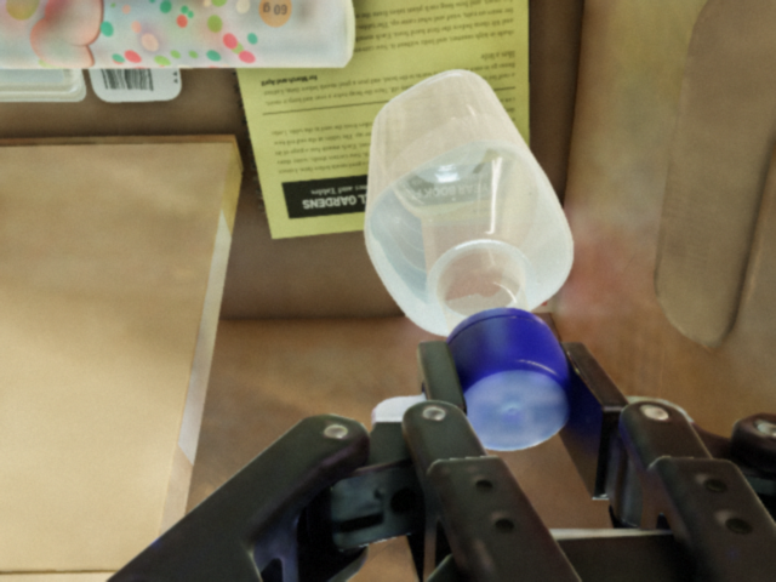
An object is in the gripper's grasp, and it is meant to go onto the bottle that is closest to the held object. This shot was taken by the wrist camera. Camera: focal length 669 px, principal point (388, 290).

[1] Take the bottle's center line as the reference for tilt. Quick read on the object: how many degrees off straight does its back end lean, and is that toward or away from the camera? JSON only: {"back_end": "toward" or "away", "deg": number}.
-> {"back_end": "away", "deg": 6.2}
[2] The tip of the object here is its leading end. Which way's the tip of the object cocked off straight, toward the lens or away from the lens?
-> Toward
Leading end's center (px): (498, 350)
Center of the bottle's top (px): (489, 323)
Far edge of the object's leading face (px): (508, 389)
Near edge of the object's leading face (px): (487, 306)
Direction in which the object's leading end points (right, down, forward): [-0.01, -0.58, 0.82]
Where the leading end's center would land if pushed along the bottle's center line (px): (491, 322)
